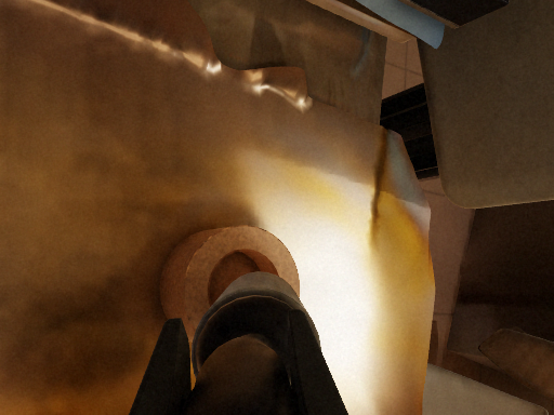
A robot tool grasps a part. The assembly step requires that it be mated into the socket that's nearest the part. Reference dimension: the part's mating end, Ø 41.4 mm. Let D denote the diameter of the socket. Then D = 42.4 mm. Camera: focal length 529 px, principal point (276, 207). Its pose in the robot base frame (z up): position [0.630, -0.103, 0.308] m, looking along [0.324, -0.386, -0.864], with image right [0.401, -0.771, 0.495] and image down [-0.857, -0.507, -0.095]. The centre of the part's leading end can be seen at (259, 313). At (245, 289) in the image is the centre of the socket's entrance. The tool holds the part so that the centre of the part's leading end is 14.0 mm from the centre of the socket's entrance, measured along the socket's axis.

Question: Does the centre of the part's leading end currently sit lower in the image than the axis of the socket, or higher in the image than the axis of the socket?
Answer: Lower
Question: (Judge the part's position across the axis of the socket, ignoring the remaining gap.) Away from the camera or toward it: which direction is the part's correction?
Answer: Toward the camera.
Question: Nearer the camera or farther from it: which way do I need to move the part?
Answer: Nearer the camera.
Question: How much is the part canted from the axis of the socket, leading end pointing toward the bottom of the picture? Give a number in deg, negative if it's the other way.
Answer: -7
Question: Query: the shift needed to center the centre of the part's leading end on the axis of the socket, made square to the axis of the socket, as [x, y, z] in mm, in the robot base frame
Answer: [9.4, 5.9, 0.0]
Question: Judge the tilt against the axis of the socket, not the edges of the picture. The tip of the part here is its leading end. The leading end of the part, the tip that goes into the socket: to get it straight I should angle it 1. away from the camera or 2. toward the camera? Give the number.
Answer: 2
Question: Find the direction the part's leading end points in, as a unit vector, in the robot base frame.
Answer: [0.26, -0.38, -0.89]
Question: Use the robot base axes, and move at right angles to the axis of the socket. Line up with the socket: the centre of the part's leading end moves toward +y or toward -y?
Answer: +y
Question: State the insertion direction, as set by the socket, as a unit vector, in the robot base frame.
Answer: [0.00, 0.00, -1.00]
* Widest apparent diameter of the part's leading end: 85 px
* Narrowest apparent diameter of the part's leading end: 82 px
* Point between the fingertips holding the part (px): (236, 324)
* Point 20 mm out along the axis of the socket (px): (263, 291)
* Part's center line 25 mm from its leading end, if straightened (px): (285, 317)
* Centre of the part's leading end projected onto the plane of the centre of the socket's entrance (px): (247, 311)
